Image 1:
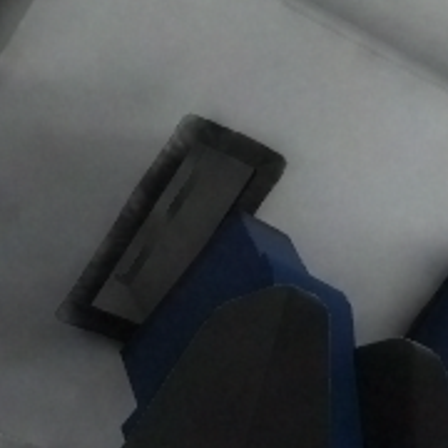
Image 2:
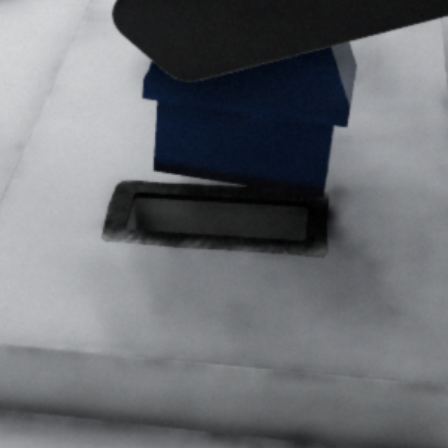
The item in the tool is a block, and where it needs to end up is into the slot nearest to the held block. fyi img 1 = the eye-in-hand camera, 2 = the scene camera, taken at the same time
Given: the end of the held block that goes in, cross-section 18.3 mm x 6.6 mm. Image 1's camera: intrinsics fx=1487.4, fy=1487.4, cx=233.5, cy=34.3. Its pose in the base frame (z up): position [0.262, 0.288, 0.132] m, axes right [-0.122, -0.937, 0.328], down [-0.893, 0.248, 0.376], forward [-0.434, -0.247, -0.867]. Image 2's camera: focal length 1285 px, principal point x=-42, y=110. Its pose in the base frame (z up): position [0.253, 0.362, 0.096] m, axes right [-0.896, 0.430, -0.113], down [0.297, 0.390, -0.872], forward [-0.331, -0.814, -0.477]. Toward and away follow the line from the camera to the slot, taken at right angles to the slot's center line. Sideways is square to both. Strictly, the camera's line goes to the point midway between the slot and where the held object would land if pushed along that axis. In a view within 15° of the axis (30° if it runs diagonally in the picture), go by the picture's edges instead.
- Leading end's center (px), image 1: x=203, y=293
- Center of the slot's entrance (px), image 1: x=174, y=239
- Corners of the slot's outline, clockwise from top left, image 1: x=196, y=139, x=260, y=169, x=153, y=333, x=88, y=308
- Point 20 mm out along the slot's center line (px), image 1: x=244, y=357
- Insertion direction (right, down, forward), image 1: [-0.33, -0.38, 0.87]
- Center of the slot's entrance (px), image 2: x=216, y=215
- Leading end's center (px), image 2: x=241, y=168
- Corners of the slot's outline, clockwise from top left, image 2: x=134, y=191, x=309, y=201, x=306, y=241, x=123, y=229
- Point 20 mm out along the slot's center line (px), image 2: x=213, y=53
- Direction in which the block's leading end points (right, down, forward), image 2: [0.03, 0.86, 0.51]
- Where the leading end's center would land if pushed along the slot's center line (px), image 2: x=241, y=199
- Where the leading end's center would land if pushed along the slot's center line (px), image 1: x=190, y=271
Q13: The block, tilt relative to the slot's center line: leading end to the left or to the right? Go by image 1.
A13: Right
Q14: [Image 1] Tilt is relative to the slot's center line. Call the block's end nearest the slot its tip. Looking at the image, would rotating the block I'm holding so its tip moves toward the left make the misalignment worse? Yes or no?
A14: No
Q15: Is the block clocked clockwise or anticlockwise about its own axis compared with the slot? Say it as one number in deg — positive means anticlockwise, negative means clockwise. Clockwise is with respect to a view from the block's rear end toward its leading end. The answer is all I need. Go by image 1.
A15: -3.2
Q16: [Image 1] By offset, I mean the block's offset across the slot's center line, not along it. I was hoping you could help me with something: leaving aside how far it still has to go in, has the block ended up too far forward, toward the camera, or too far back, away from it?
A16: back
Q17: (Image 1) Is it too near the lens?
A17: No
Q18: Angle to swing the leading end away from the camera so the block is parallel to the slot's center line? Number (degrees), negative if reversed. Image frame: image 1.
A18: 2.4
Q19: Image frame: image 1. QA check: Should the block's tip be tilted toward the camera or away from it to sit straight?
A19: The tip should be tilted 2.4° away from the camera.
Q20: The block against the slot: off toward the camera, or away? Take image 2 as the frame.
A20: away
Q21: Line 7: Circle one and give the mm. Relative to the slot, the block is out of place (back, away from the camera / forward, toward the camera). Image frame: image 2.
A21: Back, away from the camera, 3.2 mm
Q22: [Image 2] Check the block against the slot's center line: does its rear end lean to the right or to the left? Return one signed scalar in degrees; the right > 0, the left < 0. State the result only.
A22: 5.1
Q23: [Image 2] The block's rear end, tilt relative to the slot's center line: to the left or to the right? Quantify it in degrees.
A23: Right, 5.1°
